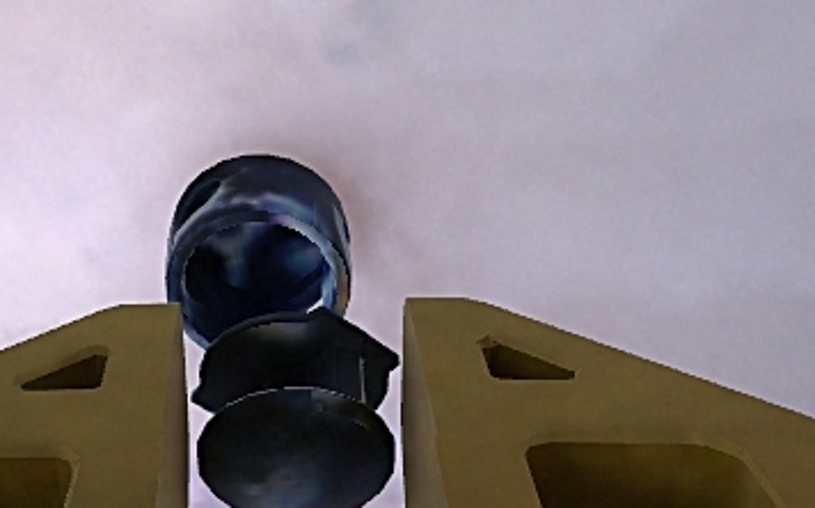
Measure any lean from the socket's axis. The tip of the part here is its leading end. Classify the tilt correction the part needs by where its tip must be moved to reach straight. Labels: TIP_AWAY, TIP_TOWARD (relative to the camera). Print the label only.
TIP_AWAY
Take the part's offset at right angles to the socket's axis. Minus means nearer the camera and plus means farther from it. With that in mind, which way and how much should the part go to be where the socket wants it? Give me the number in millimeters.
+8.5 mm
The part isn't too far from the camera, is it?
No, it isn't.
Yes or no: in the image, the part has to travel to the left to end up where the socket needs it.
Yes
